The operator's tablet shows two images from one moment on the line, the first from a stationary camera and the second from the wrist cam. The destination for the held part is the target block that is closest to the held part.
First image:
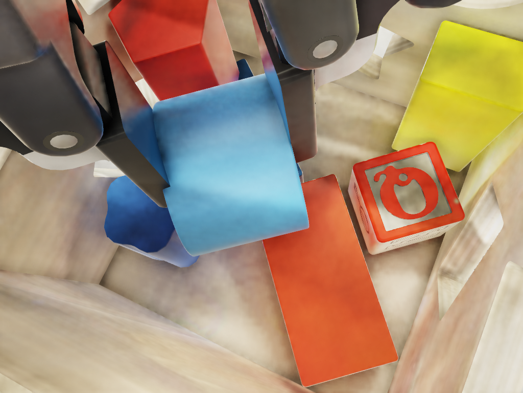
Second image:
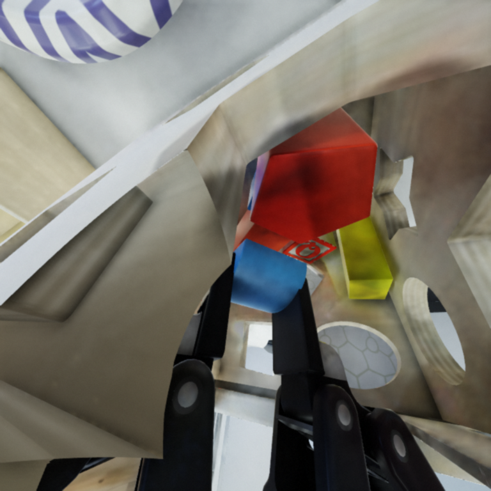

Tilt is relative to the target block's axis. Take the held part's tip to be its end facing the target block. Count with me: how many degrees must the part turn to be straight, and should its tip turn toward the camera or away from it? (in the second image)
3.6 degrees, away from the camera.
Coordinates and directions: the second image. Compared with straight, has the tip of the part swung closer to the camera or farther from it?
closer
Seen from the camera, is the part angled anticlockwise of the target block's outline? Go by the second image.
No
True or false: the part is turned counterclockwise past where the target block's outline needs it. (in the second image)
False
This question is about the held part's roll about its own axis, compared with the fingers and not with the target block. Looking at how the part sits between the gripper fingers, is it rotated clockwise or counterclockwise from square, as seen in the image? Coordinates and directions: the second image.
Clockwise
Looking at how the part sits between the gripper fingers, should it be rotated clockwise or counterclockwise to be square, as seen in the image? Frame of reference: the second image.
Counterclockwise
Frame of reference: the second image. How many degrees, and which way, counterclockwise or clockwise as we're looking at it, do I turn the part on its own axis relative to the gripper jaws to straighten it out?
4.2 degrees counterclockwise
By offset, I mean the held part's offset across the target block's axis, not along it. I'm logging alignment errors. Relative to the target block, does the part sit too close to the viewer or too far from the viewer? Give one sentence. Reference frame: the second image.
It sits too close to the viewer.
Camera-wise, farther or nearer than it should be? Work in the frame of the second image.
Nearer
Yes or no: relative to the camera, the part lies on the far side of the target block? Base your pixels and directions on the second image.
No
